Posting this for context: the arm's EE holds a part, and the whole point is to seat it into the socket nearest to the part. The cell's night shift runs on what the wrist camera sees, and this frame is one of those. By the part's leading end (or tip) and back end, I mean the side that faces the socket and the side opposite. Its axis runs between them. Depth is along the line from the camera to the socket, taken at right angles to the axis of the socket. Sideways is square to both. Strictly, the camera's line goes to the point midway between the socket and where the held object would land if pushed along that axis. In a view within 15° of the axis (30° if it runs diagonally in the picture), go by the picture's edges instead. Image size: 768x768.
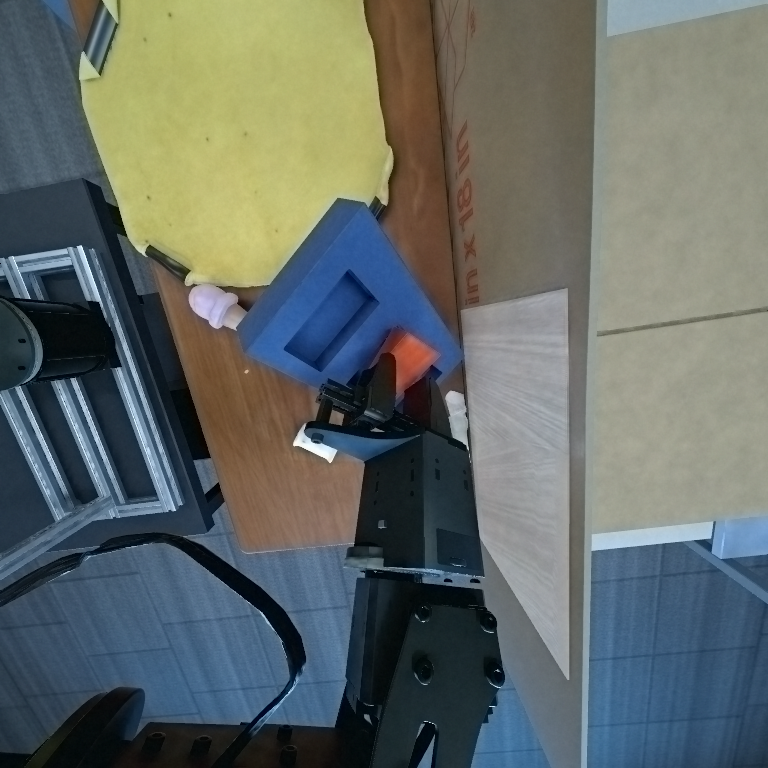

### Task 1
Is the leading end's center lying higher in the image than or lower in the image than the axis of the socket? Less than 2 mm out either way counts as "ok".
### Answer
ok

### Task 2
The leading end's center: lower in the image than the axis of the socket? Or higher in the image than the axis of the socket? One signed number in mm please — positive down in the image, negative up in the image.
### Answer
-0.3

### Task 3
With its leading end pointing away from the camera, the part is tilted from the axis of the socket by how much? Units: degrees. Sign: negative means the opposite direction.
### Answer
22

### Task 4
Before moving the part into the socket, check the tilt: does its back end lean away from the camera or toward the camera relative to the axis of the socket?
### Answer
toward

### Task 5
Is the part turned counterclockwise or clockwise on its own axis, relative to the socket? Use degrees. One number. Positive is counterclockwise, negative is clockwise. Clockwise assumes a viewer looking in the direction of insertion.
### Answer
10

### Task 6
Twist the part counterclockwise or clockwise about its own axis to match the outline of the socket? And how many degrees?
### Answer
10 deg clockwise
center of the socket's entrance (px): [382, 364]
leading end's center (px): [388, 369]
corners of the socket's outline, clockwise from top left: [398, 323], [417, 345], [369, 399], [344, 385]
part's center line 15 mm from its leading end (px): [395, 376]
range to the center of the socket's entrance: 19.3 cm
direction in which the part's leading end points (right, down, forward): [-0.28, -0.36, 0.89]
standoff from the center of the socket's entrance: 8.2 mm
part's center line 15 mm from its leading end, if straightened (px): [400, 380]
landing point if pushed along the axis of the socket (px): [383, 364]
